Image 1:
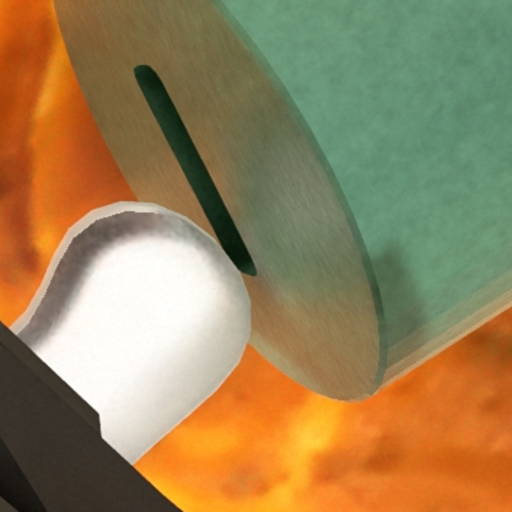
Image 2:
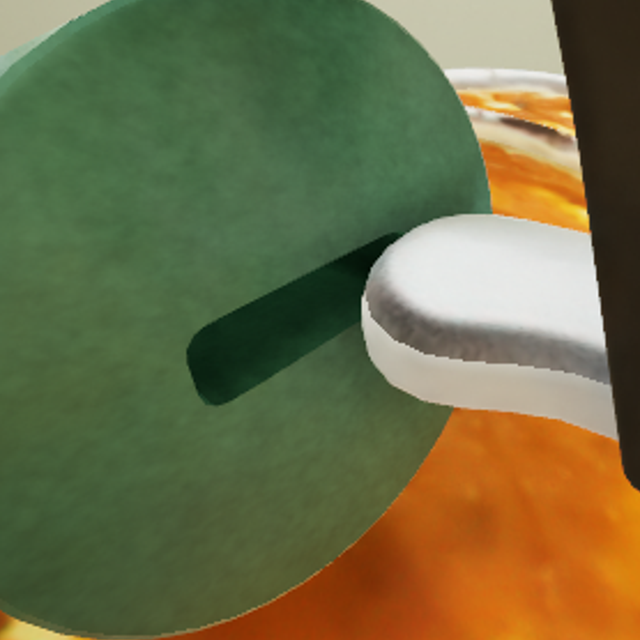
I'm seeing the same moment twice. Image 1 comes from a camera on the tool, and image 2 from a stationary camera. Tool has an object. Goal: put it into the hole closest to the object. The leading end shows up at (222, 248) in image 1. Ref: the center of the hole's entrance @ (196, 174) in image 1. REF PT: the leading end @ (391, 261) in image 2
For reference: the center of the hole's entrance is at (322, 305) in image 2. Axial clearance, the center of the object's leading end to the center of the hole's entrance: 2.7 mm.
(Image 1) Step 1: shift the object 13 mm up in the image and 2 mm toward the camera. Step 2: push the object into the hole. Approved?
No. Tilt the object's back end 7 degrees up in the image and 15 degrees toward the camera, pivoting on its leading end. Then make that move, and guide it straight in.

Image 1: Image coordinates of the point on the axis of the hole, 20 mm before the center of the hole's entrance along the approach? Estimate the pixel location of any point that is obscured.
(100, 236)

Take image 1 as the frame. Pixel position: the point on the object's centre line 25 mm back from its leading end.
(112, 338)

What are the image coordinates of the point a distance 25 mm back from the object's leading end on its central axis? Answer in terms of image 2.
(533, 310)

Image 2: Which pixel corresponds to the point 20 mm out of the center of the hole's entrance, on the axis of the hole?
(415, 342)

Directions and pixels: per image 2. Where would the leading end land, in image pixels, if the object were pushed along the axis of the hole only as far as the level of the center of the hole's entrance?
(380, 259)

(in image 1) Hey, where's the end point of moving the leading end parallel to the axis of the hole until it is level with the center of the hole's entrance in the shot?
(235, 240)
